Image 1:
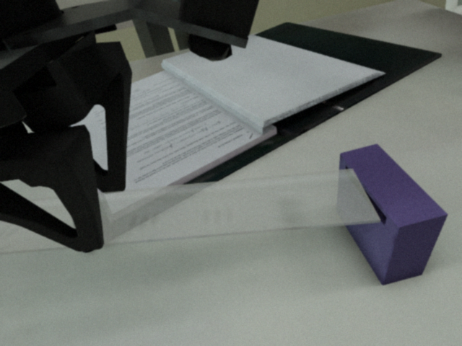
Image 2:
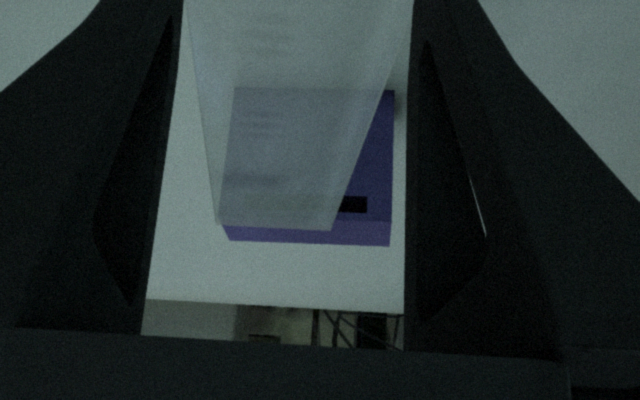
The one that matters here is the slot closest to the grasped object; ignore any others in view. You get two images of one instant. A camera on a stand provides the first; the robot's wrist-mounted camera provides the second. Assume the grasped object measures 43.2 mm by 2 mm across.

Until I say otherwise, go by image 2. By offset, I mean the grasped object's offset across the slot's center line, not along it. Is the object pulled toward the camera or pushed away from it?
pulled
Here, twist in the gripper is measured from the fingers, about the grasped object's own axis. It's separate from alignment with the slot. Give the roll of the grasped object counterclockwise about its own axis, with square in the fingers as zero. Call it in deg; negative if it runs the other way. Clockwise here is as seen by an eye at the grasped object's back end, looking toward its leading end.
+1
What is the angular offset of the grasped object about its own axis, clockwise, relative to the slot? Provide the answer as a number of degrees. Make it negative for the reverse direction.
-2
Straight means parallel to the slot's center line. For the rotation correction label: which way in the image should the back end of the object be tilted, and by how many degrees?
Left, 8°
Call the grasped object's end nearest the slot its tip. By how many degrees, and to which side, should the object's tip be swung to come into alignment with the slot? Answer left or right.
8 degrees, right
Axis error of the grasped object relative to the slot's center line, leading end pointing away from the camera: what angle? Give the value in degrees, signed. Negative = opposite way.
+7
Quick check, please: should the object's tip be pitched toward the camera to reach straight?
Yes
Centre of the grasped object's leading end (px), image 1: (365, 192)
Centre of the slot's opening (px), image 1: (363, 193)
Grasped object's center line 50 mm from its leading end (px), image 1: (276, 200)
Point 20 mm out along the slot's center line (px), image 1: (332, 201)
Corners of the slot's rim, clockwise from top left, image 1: (345, 165), (386, 217), (384, 225), (345, 173)
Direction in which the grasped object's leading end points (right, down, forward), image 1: [0.99, -0.10, -0.05]
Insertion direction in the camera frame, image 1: [0.97, -0.25, 0.02]
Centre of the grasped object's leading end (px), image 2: (273, 225)
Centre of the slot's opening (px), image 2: (305, 202)
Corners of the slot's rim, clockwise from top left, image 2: (245, 192), (367, 196), (366, 213), (243, 208)
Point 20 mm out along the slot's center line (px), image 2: (301, 180)
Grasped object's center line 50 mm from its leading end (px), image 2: (279, 177)
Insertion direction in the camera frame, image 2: [0.06, 0.41, 0.91]
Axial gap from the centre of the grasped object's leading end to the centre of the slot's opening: 6.2 mm
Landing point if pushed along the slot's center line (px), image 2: (275, 231)
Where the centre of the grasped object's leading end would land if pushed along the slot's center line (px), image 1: (375, 190)
